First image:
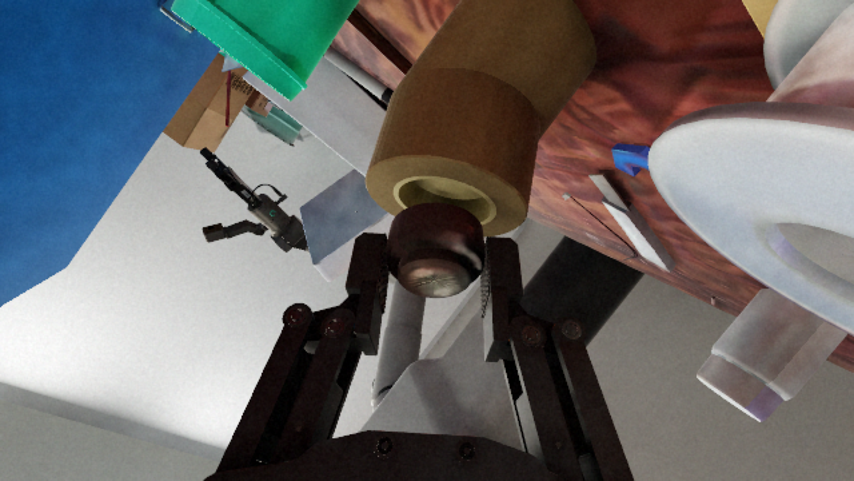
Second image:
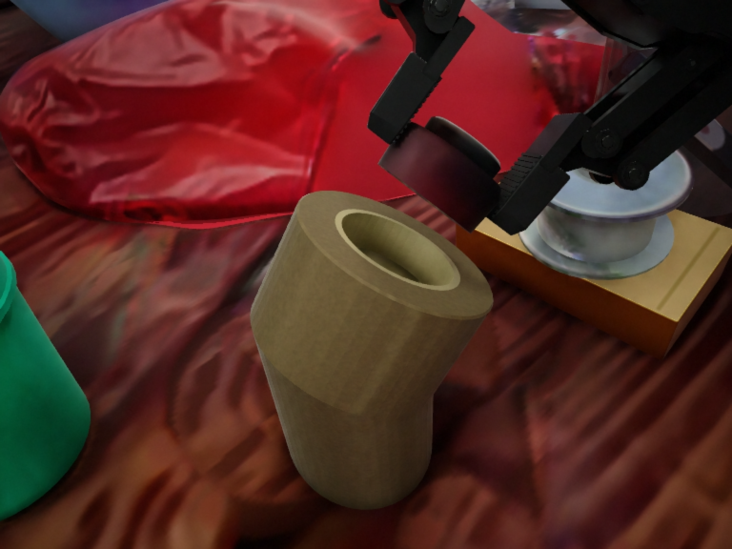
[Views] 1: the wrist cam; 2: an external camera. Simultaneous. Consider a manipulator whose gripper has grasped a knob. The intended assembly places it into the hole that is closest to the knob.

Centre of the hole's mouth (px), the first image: (444, 204)
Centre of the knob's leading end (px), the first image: (436, 233)
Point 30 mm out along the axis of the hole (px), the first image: (423, 290)
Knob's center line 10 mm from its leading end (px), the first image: (434, 260)
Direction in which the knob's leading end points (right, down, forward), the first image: [0.06, -0.81, 0.59]
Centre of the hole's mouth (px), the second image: (398, 247)
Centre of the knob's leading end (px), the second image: (424, 198)
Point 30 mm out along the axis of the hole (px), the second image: (459, 138)
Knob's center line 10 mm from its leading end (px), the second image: (449, 165)
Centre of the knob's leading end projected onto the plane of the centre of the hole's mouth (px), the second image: (400, 240)
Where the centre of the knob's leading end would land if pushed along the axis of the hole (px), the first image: (444, 197)

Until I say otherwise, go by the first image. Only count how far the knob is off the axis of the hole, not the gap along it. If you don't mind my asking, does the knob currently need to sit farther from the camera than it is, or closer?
farther

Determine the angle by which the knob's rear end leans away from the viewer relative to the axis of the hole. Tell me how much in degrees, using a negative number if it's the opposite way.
-16

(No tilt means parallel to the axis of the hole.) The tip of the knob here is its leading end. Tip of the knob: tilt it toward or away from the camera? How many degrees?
Toward, 16°
